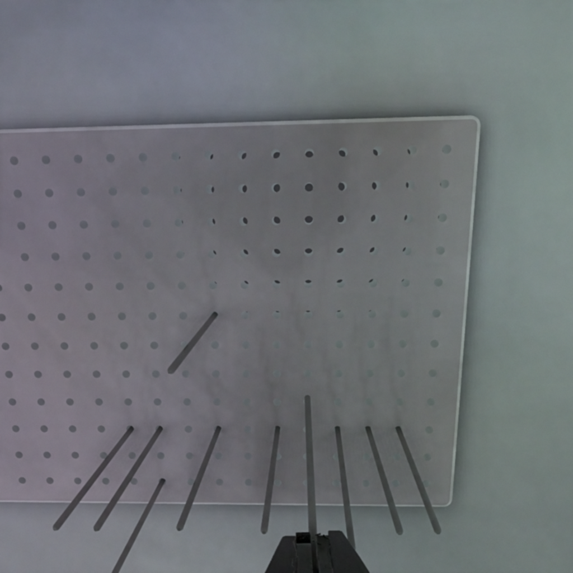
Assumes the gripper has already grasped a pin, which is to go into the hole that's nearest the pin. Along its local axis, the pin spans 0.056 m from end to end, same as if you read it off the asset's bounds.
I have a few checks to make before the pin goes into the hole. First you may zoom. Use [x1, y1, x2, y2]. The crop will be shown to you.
[250, 360, 390, 500]
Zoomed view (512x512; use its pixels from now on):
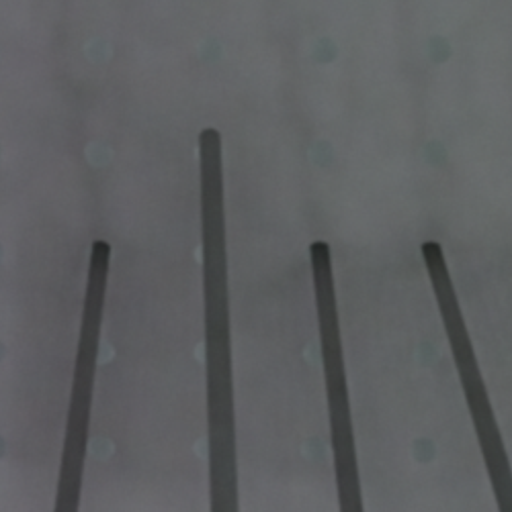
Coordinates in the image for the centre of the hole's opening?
(210, 50)
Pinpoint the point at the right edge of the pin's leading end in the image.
(220, 132)
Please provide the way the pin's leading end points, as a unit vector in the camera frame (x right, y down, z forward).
[0.02, -0.40, 0.92]
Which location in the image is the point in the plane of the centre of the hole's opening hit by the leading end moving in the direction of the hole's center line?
(209, 54)
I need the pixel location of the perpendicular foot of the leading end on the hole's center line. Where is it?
(210, 128)
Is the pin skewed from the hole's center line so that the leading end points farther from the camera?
No
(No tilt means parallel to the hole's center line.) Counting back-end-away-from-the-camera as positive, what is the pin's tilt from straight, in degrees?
12 degrees
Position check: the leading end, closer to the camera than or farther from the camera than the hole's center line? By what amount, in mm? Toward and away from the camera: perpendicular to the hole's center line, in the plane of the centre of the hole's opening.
0 mm
